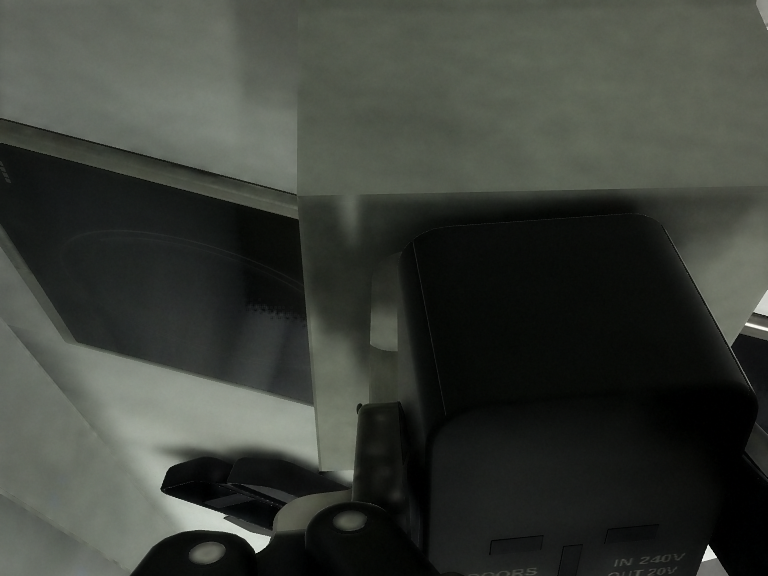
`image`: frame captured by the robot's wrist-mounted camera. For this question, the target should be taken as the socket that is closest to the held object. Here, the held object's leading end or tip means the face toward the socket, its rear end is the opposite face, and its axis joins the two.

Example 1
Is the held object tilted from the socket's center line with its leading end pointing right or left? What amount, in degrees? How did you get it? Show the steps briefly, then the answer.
Leading end at [518, 373]
30 mm back along its center line: [555, 500]
If it were straight, that would be at [541, 521]
The difference has a component of 15.5 px right
At about 5.83 px/mm, that's 15.5 / 5.83 = 2.7 mm
Its rear end leans asin(2.7 / 30) = 5° that way, so its leading end points left
So: Left, 5 degrees
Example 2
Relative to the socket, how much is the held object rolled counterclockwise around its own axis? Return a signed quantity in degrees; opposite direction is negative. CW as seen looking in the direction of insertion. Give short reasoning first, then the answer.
Across its leading end, its midline runs from [397, 382] to [638, 363]
Matched to the socket, that would run from [397, 380] to [638, 365]
So it's rolled about 1° counterclockwise
So: 1
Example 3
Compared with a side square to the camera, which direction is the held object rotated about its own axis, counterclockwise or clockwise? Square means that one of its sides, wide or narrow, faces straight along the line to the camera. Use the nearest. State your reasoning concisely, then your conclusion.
Across its leading end, its midline runs from [397, 382] to [638, 363]
Square to the camera, that would run from [401, 404] to [639, 340]
So it's rolled about 16° clockwise
So: Clockwise
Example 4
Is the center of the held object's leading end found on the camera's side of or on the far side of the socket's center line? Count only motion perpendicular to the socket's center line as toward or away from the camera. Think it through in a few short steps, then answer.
Leading end at [518, 373], socket at [482, 354]
Gap along the axis ≈ 13.3 mm
Pushed straight in, it lands at [510, 316]
Its miss has a component of 34.1 px towards the camera
Scale that way ≈ 2.47 px/mm
Offset = 34.1 / 2.47 = 13.8 mm
So: Camera's side
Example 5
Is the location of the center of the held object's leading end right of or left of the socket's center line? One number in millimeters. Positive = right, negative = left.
6.8
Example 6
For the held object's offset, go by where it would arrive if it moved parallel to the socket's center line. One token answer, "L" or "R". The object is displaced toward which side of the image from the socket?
R
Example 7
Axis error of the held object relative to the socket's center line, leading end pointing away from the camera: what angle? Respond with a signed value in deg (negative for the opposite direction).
14
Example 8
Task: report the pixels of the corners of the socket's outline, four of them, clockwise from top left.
[372, 249], [639, 242], [562, 429], [367, 436]
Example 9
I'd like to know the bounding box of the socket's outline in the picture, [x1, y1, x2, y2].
[367, 242, 639, 436]
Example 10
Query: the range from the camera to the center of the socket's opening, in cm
19.9 cm
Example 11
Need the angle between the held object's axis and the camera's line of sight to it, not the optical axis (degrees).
48 degrees
